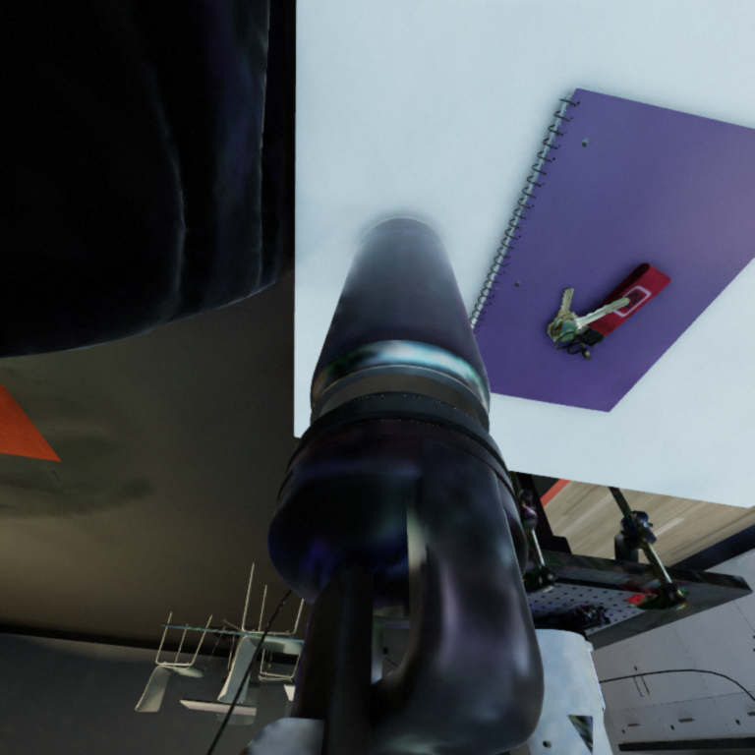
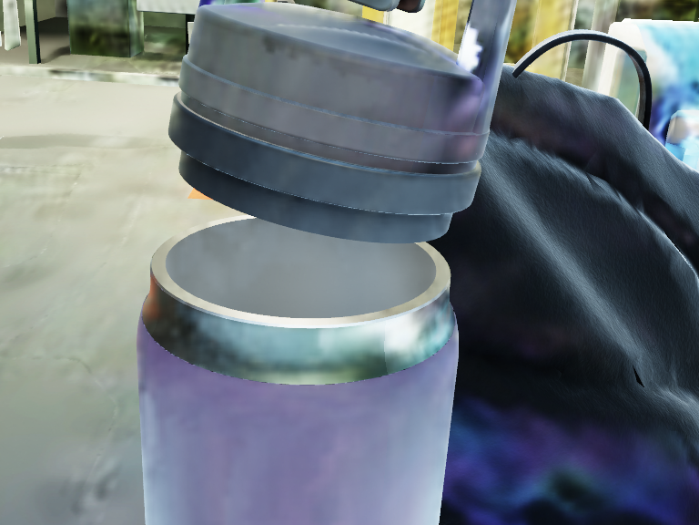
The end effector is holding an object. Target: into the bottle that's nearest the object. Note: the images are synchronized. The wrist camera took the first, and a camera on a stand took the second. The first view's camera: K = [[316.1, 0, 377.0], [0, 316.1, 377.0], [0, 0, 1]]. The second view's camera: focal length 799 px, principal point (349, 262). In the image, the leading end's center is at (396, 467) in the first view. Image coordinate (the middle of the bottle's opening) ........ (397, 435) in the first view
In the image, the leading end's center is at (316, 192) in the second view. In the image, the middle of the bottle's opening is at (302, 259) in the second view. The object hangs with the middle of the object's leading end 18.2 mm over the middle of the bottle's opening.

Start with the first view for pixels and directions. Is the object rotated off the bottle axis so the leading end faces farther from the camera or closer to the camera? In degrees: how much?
Farther, 10°
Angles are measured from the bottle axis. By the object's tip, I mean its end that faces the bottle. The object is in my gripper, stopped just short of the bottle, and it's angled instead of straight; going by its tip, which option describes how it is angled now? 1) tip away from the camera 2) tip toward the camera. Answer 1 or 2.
1
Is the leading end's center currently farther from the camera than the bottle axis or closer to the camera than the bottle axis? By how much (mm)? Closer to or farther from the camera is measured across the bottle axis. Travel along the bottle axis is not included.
Closer, 3.0 mm
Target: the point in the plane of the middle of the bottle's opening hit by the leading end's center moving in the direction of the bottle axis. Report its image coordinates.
(396, 431)
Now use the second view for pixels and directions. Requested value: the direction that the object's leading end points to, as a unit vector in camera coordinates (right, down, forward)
[-0.23, 0.92, 0.32]
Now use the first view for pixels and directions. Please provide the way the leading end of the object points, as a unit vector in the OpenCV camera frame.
[0.07, -0.49, 0.87]
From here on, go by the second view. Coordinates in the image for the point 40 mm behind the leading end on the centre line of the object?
(352, 32)
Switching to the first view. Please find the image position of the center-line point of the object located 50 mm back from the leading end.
(392, 615)
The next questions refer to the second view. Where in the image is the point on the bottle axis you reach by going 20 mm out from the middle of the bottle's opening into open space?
(305, 185)
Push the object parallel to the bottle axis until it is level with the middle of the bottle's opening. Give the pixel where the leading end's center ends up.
(313, 258)
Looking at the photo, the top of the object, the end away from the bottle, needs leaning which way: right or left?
left
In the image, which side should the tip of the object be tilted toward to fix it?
Right
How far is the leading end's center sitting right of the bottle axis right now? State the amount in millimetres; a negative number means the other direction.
2.9
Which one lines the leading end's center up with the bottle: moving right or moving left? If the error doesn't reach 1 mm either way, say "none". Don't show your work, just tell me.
Left
